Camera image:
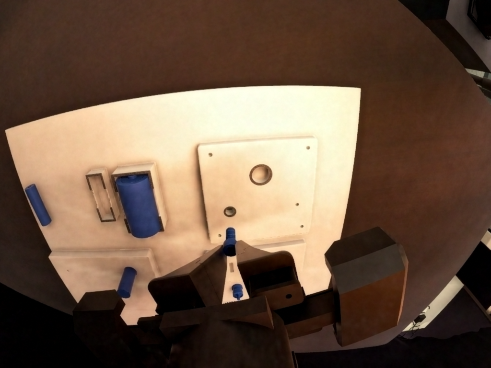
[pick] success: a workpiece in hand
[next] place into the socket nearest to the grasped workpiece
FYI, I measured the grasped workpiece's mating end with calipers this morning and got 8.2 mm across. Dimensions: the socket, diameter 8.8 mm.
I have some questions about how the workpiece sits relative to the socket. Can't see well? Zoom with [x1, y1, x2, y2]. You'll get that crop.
[180, 180, 280, 280]
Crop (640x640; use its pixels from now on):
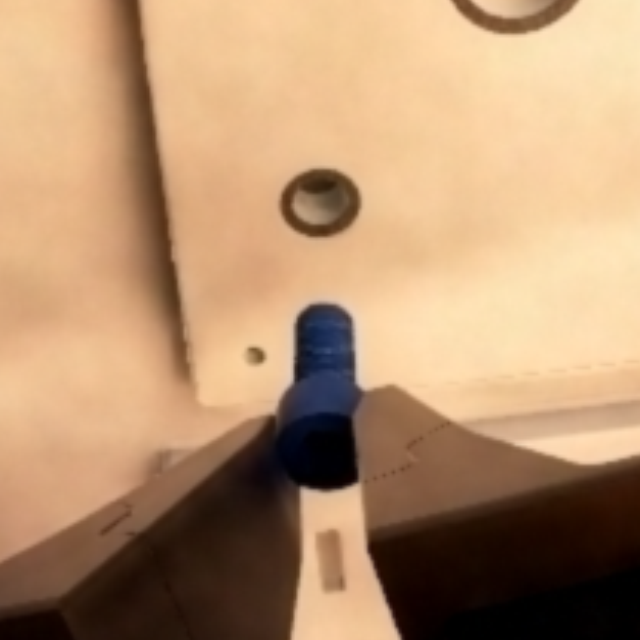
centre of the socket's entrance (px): (320, 203)
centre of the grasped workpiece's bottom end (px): (324, 324)
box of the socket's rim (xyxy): [292, 179, 348, 227]
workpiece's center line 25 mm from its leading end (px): (324, 438)
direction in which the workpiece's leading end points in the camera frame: [-0.05, -0.40, 0.91]
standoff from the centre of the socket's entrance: 34.4 mm
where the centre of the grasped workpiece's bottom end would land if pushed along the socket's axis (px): (309, 191)
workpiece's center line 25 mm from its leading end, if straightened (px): (337, 444)

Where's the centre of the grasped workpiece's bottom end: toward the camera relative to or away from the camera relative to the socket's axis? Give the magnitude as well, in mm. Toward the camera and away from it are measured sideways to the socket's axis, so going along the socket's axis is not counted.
toward, 2.5 mm

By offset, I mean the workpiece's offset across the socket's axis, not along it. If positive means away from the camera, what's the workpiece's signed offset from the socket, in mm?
-2.5 mm

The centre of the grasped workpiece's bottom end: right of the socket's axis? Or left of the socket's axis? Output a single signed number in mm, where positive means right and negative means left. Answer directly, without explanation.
-1.5

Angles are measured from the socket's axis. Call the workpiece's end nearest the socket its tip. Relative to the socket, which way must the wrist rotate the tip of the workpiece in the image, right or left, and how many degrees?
Left, 4 degrees

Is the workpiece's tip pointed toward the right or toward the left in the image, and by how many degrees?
Toward the right, 4°
